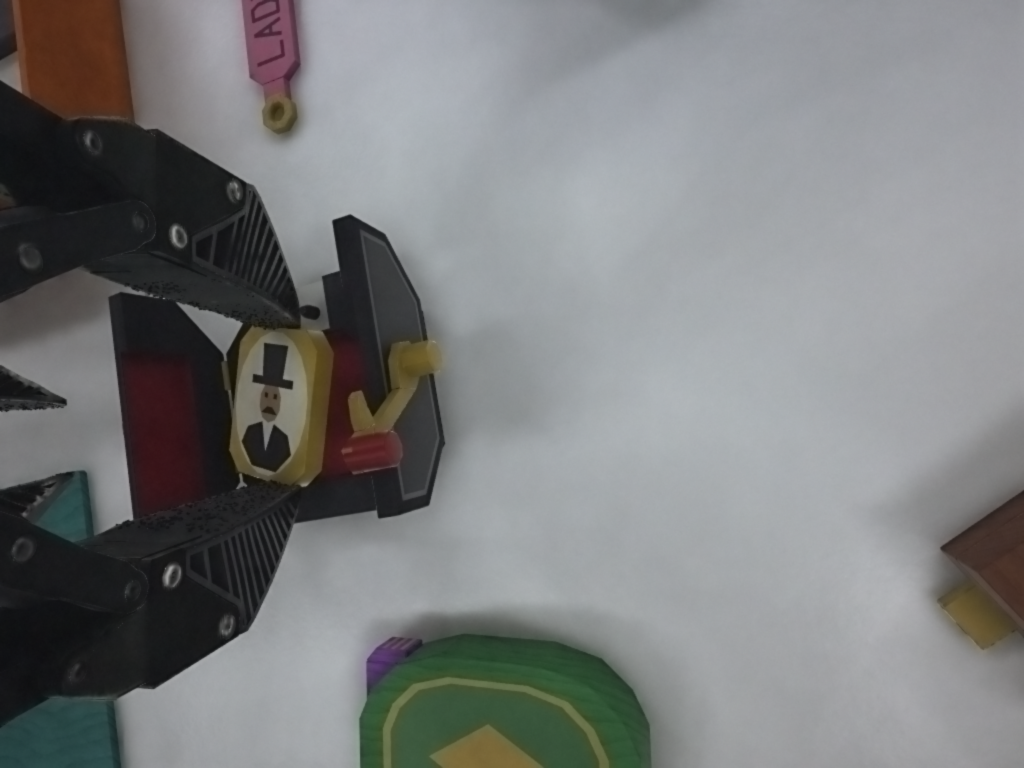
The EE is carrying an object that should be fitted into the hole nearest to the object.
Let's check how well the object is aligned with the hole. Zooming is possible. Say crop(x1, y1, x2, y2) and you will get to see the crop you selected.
crop(160, 260, 460, 560)
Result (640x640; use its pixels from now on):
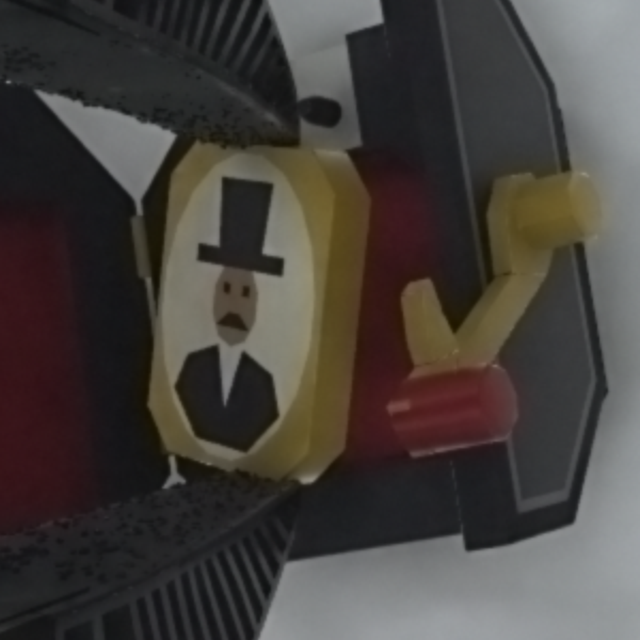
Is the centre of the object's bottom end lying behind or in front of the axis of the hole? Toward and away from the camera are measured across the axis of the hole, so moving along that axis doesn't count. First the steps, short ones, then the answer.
Leading end at (275, 306), hole at (342, 315)
Gap along the axis ≈ 18.9 mm
Pushed straight in, it lands at (351, 308)
Its miss has a component of 8.8 px toward the viewer
Scale that way ≈ 5.18 px/mm
Offset = 8.8 / 5.18 = 1.7 mm
=> in front
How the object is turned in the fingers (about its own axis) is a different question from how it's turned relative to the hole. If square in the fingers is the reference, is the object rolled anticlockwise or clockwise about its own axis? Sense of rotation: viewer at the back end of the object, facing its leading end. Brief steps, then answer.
Across its leading end, its midline runs from (258, 464) to (291, 147)
Square in the fingers, that would run from (273, 467) to (277, 147)
So it's rolled about 8° clockwise
=> clockwise
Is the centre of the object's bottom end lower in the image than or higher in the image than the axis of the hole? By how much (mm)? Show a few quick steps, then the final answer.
Leading end at (275, 306), hole at (342, 315)
Gap along the axis ≈ 18.9 mm
Pushed straight in, it lands at (351, 308)
Its miss has a component of 8.0 px toward the top of the picture
Scale that way ≈ 6.12 px/mm
Offset = 8.0 / 6.12 = 1.3 mm
=> 1.3 mm higher
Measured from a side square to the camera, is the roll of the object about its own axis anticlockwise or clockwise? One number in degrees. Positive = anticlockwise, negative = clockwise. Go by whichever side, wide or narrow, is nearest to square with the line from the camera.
-7
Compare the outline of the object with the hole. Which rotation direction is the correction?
Counterclockwise
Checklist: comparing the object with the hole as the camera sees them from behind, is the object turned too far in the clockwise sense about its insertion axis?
Yes
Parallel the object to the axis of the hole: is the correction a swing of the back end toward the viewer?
yes
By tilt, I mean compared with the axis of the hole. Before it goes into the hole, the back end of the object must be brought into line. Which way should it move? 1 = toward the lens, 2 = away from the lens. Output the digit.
1
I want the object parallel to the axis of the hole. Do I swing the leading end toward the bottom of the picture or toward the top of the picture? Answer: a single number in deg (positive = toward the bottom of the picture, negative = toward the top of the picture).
1
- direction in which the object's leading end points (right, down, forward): [0.54, 0.03, 0.84]
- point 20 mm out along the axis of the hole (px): (260, 314)
